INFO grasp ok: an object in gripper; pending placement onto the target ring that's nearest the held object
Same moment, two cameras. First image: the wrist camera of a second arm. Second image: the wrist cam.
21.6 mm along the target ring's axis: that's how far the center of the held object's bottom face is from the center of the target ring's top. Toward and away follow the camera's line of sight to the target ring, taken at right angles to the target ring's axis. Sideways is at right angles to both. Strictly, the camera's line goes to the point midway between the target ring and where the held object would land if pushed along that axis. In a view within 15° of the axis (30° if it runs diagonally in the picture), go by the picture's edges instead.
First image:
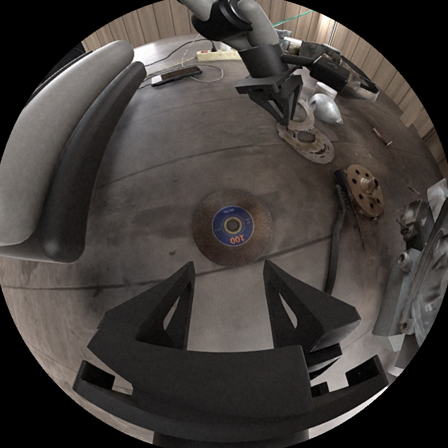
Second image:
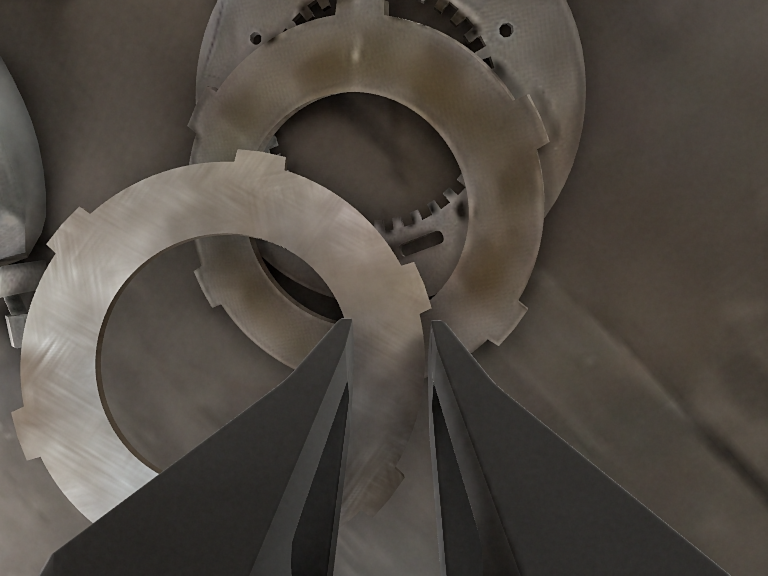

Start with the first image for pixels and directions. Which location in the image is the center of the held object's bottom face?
(292, 110)

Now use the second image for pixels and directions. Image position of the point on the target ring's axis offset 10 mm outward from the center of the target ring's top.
(336, 215)

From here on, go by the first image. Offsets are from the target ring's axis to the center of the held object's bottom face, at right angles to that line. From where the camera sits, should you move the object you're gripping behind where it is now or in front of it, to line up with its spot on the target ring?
In front

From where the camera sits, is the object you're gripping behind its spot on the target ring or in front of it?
Behind

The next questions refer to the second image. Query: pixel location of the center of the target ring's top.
(349, 214)

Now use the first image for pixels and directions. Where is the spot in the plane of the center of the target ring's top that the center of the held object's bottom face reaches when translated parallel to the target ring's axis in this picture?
(289, 118)

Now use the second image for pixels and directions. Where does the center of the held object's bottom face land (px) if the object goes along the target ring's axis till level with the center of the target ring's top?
(267, 334)

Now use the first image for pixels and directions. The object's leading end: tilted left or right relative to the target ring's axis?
Left

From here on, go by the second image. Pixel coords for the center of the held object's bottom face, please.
(226, 358)

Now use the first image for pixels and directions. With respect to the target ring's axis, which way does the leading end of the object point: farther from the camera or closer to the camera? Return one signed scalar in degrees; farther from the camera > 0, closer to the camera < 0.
16

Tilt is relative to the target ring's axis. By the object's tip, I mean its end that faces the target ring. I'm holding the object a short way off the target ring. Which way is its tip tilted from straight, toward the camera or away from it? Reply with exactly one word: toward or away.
away

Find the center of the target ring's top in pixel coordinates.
(301, 132)

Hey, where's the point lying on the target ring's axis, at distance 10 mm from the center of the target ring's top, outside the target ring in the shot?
(303, 128)
